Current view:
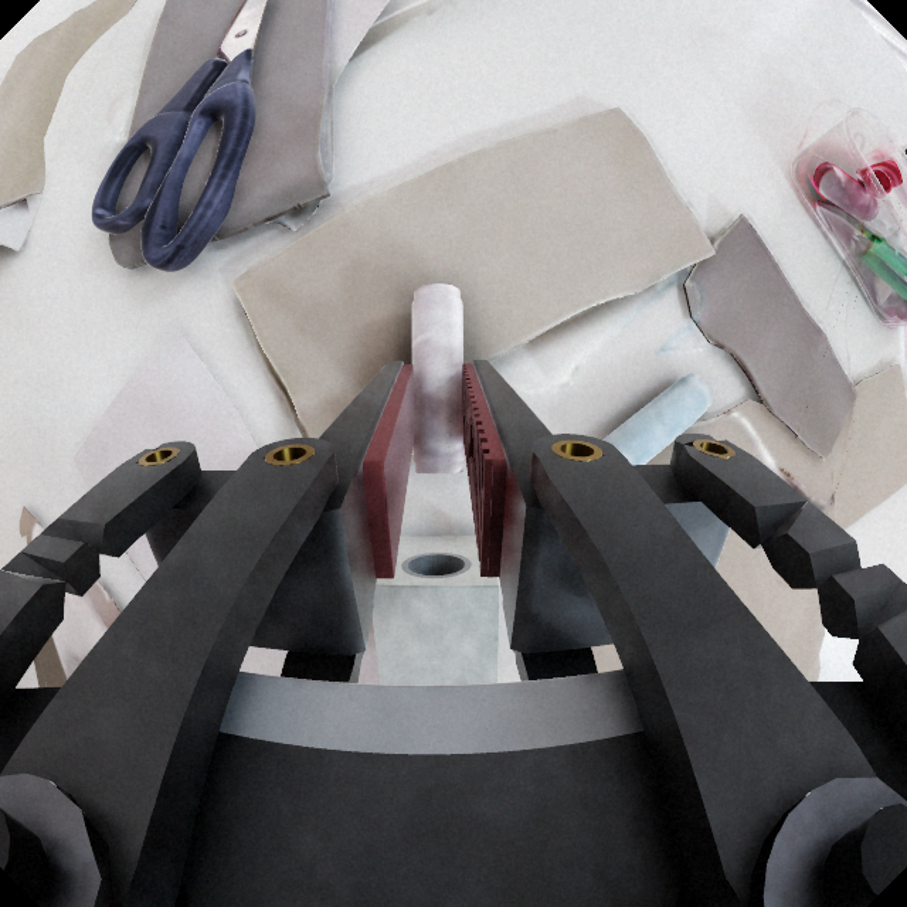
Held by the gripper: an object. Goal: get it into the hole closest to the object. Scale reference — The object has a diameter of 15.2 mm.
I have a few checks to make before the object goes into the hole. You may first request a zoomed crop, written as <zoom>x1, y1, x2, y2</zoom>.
<zoom>260, 240, 710, 690</zoom>
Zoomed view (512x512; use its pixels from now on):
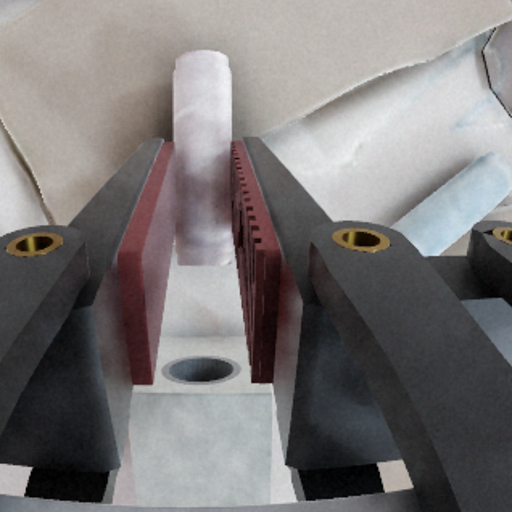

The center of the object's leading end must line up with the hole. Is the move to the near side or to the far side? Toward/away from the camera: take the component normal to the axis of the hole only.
Near side

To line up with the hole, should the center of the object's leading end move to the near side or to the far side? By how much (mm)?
Near side, 5 mm

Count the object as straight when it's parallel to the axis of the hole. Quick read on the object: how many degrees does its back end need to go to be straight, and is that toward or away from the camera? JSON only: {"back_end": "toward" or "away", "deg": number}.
{"back_end": "toward", "deg": 5}

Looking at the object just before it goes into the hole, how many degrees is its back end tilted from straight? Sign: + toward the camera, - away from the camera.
-5°

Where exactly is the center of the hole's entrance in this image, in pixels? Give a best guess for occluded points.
[201, 369]

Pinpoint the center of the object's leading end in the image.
[204, 264]

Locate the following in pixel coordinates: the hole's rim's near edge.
[201, 382]

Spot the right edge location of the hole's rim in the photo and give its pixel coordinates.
[233, 368]

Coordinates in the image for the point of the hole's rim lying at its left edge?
[168, 370]

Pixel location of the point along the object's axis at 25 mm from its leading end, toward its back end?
[203, 167]

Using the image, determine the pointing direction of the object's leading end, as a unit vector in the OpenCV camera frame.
[0.01, 1.00, 0.03]

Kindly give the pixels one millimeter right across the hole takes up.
3.9

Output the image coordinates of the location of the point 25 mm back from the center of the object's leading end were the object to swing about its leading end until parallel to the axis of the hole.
[201, 167]

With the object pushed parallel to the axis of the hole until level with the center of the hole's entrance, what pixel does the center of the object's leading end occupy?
[207, 361]
